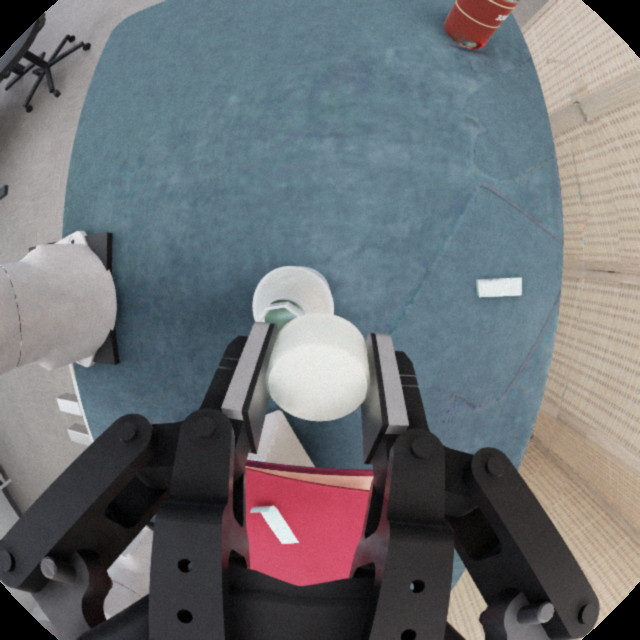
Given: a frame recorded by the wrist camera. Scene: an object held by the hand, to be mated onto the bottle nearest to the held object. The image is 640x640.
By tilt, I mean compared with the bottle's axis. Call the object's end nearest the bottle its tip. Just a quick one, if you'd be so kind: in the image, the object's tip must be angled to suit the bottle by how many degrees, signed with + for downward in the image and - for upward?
+18°
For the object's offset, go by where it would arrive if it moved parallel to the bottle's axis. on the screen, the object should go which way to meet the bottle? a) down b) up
a
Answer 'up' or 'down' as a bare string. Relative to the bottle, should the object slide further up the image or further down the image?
down
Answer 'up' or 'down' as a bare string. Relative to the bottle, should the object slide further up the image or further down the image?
down
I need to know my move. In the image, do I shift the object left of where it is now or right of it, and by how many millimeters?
Left of it, 21 mm
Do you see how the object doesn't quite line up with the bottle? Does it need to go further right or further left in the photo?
It needs to go further left.
